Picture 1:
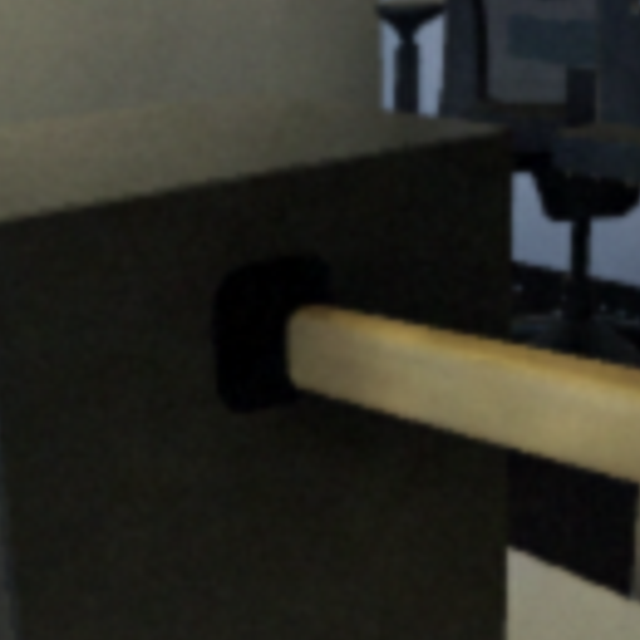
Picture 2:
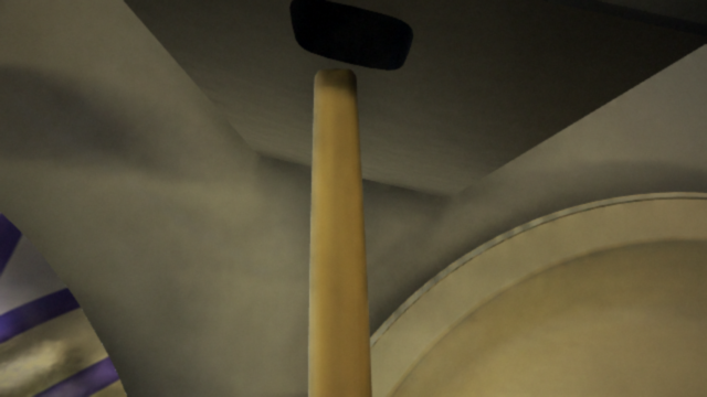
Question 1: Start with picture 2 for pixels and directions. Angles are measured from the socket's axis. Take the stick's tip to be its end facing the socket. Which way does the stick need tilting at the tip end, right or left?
Right
